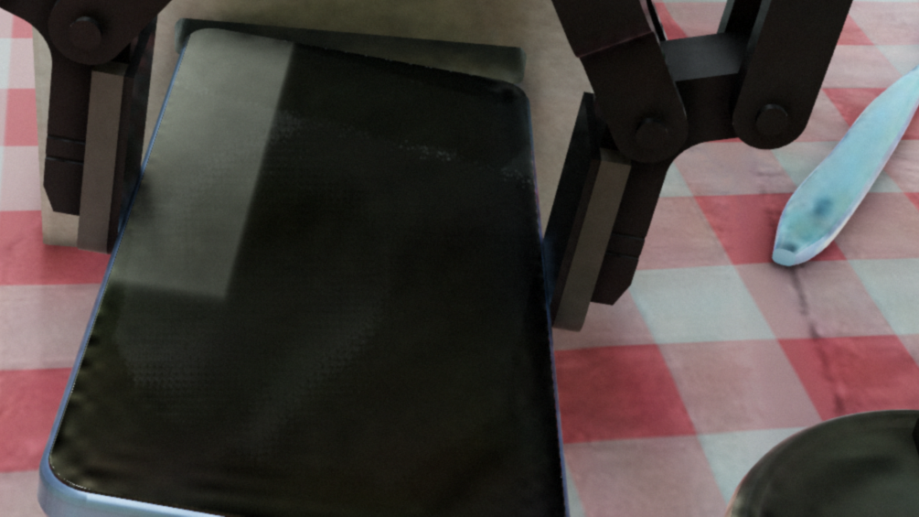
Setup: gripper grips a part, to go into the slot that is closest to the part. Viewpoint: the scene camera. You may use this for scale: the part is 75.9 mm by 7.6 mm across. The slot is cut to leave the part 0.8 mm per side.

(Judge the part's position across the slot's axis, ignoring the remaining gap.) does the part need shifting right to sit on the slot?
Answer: no
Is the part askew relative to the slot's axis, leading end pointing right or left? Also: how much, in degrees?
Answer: 0°
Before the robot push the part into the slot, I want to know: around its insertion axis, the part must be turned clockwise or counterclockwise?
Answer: Counterclockwise
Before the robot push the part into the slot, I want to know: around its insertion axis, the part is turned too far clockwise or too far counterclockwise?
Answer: Too far clockwise
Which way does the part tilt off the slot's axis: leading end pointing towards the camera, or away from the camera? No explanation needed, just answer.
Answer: away
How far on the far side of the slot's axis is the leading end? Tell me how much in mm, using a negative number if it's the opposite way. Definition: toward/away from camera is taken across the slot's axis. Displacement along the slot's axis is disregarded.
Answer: 3
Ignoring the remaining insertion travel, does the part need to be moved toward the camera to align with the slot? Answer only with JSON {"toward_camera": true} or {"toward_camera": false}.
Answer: {"toward_camera": true}
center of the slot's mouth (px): [350, 51]
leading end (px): [356, 66]
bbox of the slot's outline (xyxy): [174, 17, 527, 84]
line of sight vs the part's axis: 24°
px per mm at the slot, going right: 4.5
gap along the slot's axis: 1 mm
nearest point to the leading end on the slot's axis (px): [350, 53]
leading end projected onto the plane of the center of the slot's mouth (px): [357, 64]
